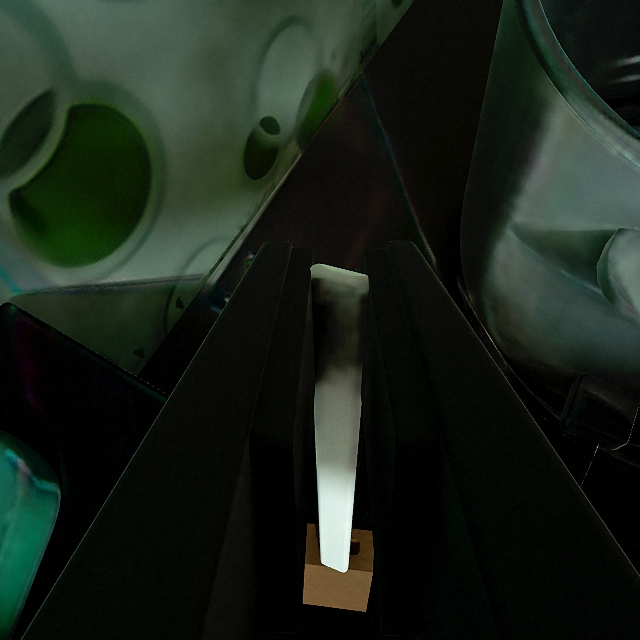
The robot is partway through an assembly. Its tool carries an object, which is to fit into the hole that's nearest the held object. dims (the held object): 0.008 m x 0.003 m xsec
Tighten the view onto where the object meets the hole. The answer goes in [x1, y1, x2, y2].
[250, 500, 380, 630]
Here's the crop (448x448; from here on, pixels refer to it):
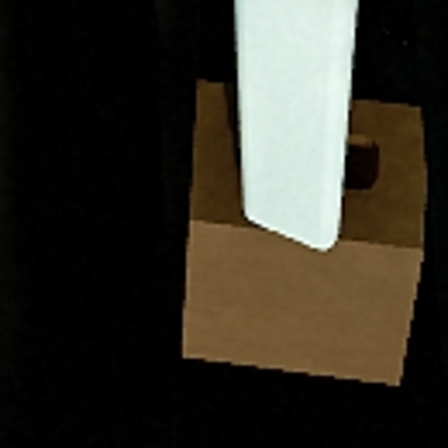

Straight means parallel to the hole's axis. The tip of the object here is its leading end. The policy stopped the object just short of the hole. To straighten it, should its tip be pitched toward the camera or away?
Its tip should be pitched toward the camera.

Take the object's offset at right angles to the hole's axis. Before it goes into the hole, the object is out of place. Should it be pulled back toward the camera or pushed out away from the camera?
Pushed out

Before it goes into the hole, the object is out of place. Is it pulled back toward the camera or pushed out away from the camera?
Pulled back

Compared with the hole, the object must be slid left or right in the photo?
Right

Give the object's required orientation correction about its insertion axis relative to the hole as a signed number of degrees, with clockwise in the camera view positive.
-15°

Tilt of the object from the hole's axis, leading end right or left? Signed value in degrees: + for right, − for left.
+1
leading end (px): [291, 216]
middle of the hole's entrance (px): [324, 158]
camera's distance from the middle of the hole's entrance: 16.0 cm
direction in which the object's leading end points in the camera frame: [0.02, 0.68, 0.73]
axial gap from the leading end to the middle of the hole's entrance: 2.4 mm
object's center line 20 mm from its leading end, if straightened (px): [297, 103]
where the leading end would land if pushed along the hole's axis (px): [290, 229]
